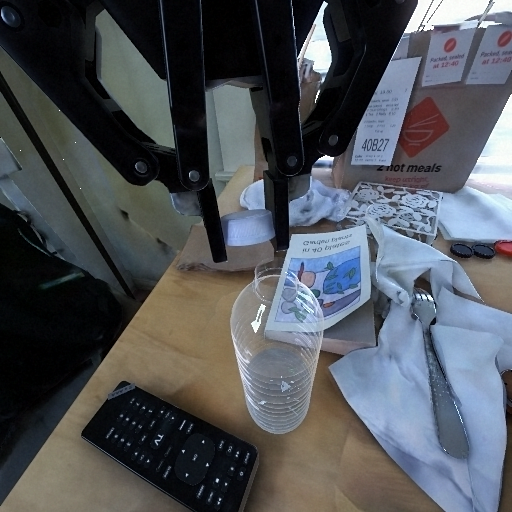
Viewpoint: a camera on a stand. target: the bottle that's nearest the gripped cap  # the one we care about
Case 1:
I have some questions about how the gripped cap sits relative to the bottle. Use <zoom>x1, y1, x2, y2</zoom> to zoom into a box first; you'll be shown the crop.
<zoom>180, 200, 320, 340</zoom>
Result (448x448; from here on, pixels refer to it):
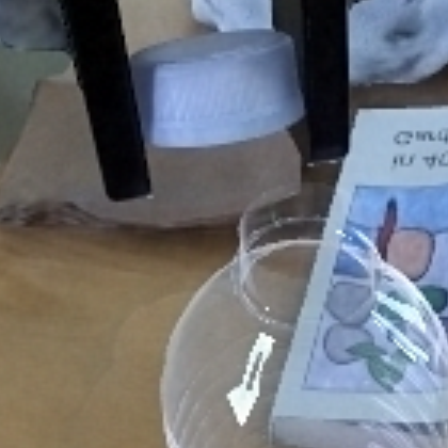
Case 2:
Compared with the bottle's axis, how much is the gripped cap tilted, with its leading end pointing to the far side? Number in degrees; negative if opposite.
-22
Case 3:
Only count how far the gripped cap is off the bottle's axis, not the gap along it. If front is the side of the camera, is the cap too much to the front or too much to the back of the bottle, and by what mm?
Too much to the back, 5 mm.
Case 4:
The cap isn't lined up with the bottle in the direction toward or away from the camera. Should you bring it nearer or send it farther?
Nearer
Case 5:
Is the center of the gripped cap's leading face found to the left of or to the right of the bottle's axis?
left
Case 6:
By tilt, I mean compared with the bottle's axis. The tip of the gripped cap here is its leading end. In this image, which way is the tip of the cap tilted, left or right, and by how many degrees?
Right, 4 degrees
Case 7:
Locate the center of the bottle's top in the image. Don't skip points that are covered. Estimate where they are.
[307, 265]
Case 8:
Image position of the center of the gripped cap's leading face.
[219, 119]
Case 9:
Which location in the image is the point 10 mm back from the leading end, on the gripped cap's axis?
[210, 58]
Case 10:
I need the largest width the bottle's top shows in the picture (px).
152
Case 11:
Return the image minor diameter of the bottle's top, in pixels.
113
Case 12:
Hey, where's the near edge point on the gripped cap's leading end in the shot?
[213, 146]
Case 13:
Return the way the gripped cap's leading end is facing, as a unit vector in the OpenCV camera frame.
[0.13, 0.93, 0.33]
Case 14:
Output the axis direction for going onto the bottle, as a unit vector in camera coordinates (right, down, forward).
[0.06, 0.75, 0.66]
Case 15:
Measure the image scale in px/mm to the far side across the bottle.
4.1
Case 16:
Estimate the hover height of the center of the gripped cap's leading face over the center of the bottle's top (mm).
30
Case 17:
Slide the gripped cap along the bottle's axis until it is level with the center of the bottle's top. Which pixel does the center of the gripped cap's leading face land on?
[232, 250]
